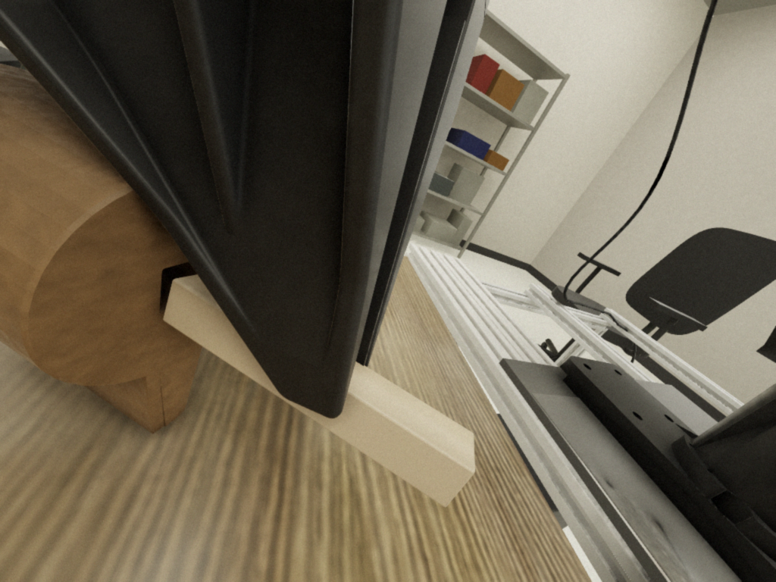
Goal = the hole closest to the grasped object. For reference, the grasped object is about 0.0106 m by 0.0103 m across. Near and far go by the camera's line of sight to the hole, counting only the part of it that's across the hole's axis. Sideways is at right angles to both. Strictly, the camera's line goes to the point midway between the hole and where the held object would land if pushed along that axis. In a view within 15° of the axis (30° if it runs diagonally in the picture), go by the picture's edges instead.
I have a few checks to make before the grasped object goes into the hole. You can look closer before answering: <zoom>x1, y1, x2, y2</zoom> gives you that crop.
<zoom>120, 240, 230, 350</zoom>
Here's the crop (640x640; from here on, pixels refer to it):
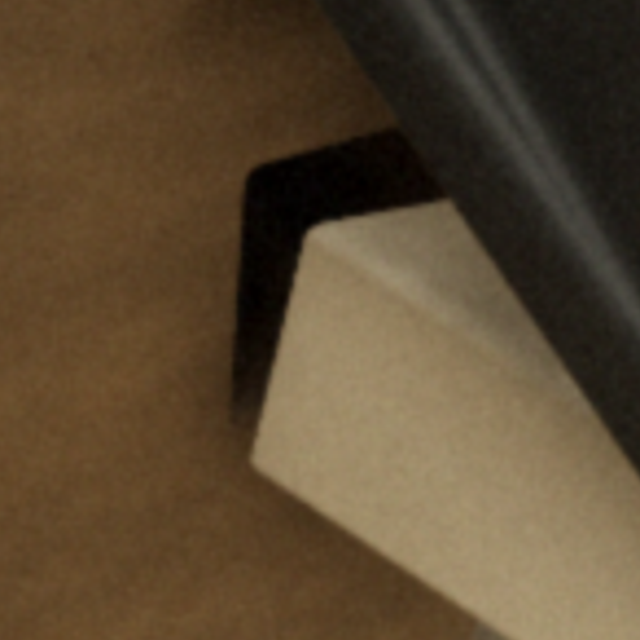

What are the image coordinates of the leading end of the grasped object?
(401, 316)

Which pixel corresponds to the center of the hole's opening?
(385, 255)

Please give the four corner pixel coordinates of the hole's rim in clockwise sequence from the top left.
(245, 168), (530, 89), (495, 323), (228, 434)

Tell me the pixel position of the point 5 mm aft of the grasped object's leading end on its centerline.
(503, 382)

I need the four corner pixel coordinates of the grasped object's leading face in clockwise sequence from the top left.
(302, 222), (546, 177), (482, 393), (242, 469)

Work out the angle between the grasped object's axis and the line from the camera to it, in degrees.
54.6

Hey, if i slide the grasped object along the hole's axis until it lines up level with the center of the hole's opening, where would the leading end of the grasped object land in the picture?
(355, 287)

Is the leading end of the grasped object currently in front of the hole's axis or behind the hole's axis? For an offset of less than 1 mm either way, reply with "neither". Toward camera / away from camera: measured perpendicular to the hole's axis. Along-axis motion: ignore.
neither

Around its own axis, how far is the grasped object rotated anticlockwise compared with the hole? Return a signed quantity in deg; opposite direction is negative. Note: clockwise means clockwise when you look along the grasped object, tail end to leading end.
-8.3

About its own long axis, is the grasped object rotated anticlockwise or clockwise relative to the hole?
Clockwise

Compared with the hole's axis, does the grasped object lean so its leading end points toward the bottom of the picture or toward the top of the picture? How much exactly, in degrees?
0.6° up
